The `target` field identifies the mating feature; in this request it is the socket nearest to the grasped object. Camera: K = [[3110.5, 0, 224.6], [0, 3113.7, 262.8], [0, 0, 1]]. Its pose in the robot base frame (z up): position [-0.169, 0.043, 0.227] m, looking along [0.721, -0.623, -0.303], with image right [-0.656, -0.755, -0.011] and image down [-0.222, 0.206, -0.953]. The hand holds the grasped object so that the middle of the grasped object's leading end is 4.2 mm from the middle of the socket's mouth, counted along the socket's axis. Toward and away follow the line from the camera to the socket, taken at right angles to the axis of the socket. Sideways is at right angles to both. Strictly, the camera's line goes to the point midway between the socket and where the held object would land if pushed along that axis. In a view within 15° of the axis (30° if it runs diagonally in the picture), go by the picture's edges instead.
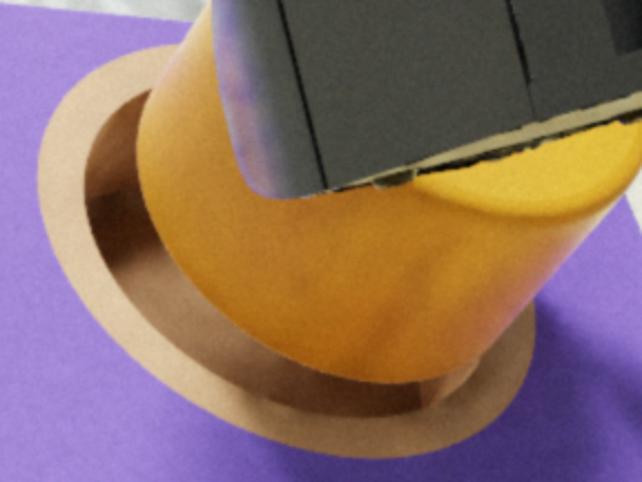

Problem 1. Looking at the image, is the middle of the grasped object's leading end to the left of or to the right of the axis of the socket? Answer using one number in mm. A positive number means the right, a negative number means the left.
1.7
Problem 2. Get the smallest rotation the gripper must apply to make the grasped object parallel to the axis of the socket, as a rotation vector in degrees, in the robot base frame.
[1, 5, 1]
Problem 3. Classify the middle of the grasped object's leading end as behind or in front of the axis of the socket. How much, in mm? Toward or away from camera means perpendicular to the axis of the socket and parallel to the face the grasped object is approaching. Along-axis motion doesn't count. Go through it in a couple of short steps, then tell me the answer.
Leading end at (327, 209), socket at (292, 240)
Gap along the axis ≈ 4.2 mm
Pushed straight in, it lands at (314, 230)
Its miss has a component of 20.1 px away from the viewer
Scale that way ≈ 5.13 px/mm
Offset = 20.1 / 5.13 = 3.9 mm
Answer: 3.9 mm behind
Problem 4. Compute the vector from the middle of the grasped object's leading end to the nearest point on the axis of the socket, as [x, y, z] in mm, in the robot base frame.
[-0.5, 4.2, -0.3]
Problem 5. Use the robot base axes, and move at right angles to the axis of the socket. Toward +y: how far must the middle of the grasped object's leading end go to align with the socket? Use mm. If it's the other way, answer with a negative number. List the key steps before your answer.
Move to the right ≈ -1.7 mm, along [-0.69, -0.53, -0.50]
Move away from the viewer ≈ -3.9 mm, along [0.42, -0.85, 0.31]
y: -1.7 × -0.53 + -3.9 × -0.85 = 4.2 mm
Answer: 4.2
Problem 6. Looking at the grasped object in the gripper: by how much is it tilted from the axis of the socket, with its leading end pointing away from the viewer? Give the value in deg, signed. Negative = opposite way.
4
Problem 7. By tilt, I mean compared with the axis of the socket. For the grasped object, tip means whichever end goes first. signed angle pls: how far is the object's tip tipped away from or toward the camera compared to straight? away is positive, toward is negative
+4°
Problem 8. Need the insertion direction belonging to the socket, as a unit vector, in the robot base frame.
[0.59, 0.00, -0.81]
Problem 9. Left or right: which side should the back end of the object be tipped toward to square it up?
Left
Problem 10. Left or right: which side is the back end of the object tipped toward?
Right
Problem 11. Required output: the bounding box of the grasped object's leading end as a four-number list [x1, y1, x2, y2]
[133, 41, 514, 387]
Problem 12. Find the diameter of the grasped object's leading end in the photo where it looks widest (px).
423
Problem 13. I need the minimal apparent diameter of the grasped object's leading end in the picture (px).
292
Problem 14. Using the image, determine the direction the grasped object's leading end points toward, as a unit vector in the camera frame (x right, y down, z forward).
[-0.41, 0.56, 0.72]
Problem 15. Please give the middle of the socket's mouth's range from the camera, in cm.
39.6 cm
